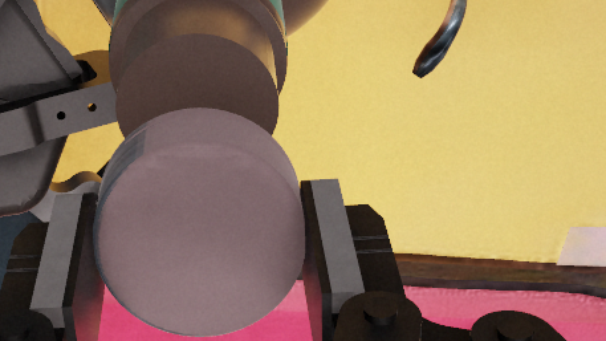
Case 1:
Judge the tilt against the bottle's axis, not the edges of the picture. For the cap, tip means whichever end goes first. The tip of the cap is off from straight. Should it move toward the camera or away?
toward
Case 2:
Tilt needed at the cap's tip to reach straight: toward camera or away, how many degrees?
Toward, 10°
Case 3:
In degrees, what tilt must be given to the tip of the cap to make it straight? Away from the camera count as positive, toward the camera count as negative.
-10°
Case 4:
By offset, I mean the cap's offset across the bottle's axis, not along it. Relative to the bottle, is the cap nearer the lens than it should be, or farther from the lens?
Farther
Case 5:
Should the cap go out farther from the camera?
No
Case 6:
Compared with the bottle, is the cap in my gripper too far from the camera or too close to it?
It's too far from the camera.
